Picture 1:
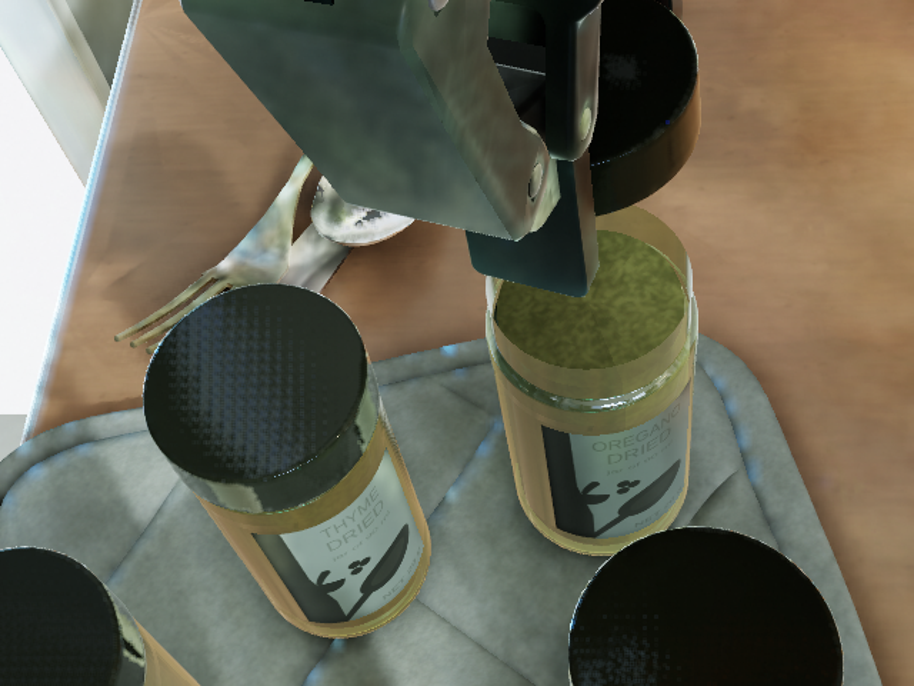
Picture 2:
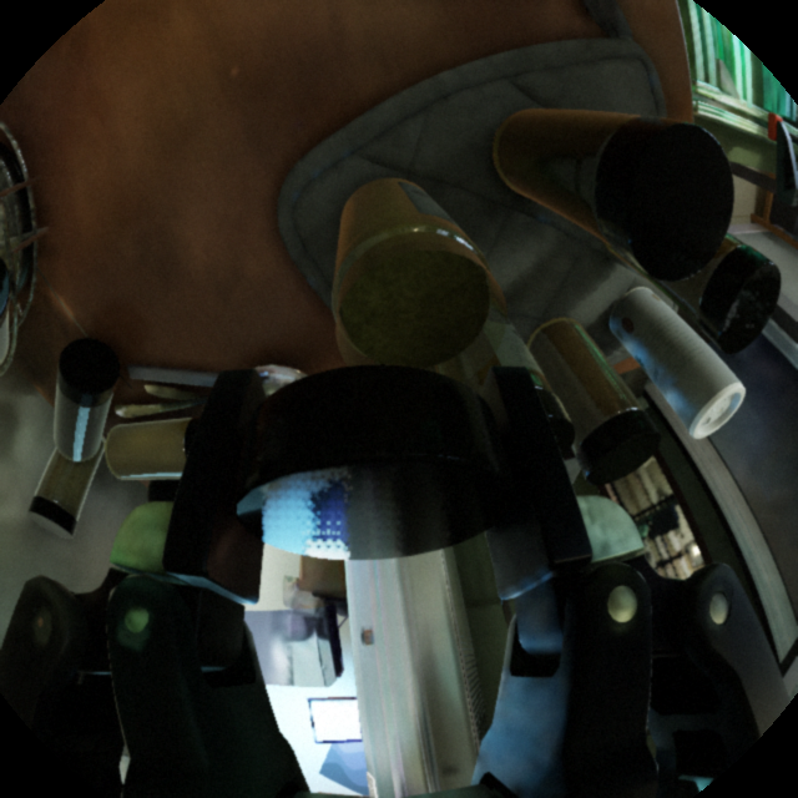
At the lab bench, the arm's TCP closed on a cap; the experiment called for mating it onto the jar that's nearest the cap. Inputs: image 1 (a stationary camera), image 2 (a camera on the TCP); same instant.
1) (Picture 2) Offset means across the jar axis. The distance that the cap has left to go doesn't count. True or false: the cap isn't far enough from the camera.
False

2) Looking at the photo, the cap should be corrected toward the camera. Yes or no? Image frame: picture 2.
Yes

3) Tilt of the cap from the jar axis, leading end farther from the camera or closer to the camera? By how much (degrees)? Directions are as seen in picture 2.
Closer, 3.9°

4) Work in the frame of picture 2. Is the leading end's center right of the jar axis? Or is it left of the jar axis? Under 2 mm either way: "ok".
Left

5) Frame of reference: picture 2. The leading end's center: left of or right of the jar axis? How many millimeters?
Left, 14 mm
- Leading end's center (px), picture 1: [577, 124]
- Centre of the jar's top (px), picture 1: [589, 305]
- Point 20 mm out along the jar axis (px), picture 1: [585, 246]
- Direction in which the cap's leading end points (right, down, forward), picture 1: [0.18, 0.55, 0.82]
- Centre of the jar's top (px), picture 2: [418, 312]
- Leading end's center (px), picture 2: [371, 454]
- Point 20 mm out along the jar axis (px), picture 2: [433, 363]
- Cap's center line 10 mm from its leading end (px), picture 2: [375, 507]
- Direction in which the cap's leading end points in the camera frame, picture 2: [-0.10, -0.76, 0.64]
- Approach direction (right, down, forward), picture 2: [-0.11, -0.71, 0.69]
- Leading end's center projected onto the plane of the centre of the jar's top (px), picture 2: [364, 332]
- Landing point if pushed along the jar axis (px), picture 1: [585, 246]
